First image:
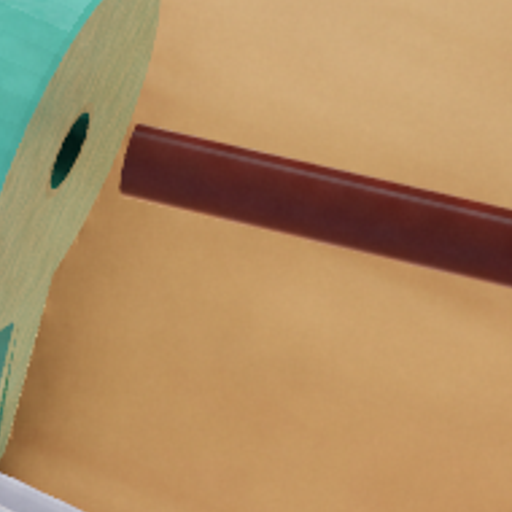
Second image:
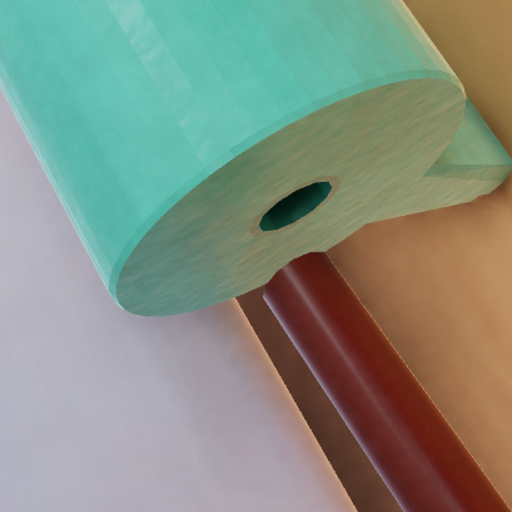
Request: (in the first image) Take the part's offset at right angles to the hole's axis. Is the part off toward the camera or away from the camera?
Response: toward the camera
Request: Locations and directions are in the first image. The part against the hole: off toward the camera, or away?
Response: toward the camera
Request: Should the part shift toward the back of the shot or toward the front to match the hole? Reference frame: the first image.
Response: Toward the back
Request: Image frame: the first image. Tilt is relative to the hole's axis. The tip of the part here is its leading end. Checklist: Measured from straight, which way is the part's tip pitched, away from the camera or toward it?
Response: The tip is pitched 2° toward the camera.
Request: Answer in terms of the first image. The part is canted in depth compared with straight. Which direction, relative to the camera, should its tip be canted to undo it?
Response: Away from the camera
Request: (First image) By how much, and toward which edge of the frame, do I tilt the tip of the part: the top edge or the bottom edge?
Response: 11° toward the top edge
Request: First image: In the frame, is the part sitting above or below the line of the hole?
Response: Above
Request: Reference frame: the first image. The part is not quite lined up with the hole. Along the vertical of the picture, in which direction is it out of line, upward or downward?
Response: Upward
